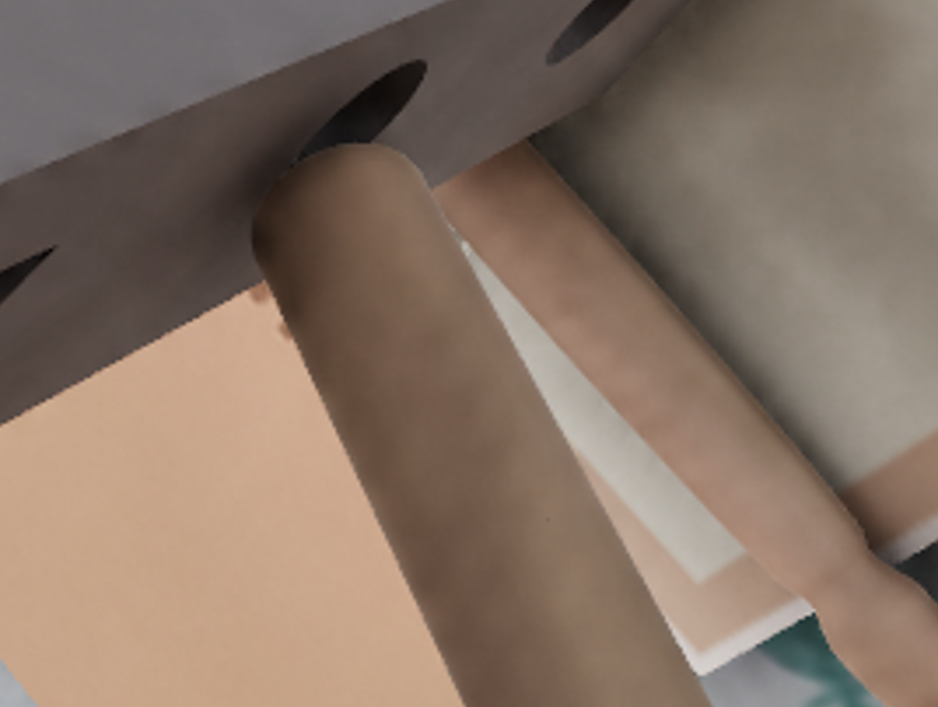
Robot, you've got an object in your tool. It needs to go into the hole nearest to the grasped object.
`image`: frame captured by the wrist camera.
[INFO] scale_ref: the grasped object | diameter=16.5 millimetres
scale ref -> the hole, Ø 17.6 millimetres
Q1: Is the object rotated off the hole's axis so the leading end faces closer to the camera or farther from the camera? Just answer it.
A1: farther

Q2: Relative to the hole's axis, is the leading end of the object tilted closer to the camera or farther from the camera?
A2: farther

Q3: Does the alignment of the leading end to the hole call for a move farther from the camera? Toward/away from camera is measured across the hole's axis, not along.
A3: yes

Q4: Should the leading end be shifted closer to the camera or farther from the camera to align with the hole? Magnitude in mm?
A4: 4.9 mm farther

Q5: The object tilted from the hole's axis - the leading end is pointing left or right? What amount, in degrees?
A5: 11° right

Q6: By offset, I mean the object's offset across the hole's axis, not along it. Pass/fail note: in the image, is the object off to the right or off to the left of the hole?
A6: Off to the left

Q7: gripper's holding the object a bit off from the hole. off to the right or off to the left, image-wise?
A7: to the left

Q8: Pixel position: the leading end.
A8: (320, 181)

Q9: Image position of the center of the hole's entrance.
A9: (354, 128)

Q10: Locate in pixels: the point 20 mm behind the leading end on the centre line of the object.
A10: (408, 356)

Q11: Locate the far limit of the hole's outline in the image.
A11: (367, 145)

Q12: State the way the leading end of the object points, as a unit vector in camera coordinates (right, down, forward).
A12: [-0.35, -0.81, 0.47]

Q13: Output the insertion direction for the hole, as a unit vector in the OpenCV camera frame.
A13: [-0.64, -0.76, 0.15]

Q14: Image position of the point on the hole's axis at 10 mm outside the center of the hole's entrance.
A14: (424, 207)

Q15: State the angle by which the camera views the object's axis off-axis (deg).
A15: 56

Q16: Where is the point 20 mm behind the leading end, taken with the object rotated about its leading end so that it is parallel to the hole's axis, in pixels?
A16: (464, 347)

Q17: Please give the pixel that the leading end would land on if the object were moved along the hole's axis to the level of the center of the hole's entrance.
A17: (300, 159)
